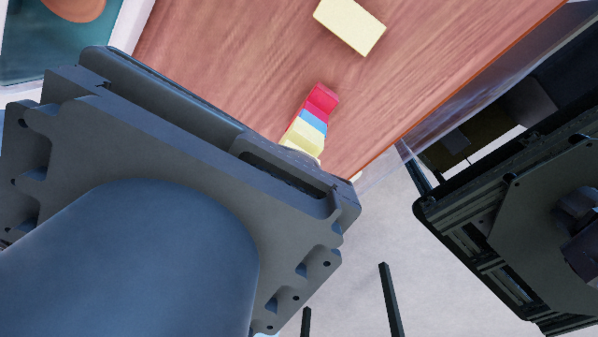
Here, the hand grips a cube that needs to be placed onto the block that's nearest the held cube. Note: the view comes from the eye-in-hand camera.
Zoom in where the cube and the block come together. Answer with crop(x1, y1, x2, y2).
crop(230, 90, 350, 210)
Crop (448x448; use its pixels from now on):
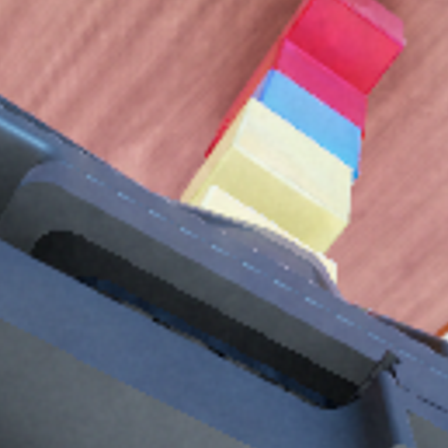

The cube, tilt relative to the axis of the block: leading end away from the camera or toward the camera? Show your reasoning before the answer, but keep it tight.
If it were straight, the cube would be seen about 29° from end-on
It's seen about 23° from end-on
Its tail end leans 29 - 23 = 6° toward the camera, so its leading end points away from the camera
Final answer: Away

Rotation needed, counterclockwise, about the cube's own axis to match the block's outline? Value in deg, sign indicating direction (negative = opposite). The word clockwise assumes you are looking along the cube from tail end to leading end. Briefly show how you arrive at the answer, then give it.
Across its leading end, its midline runs from (173, 241) to (298, 321)
Matched to the block, that would run from (174, 238) to (297, 323)
So it's rolled about 2° counterclockwise
Final answer: -2

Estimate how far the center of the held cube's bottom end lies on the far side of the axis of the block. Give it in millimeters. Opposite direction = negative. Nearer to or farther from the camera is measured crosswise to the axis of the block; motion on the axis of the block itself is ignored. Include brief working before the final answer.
Leading end at (236, 281), block at (249, 238)
Gap along the axis ≈ 10.6 mm
Pushed straight on, it lands at (243, 257)
Its miss has a component of 20.1 px away from the camera
Scale that way ≈ 4.33 px/mm
Offset = 20.1 / 4.33 = 4.6 mm
Final answer: 4.6
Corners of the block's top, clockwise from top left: (232, 139), (352, 223), (266, 327), (152, 253)
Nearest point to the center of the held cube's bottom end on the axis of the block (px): (242, 261)
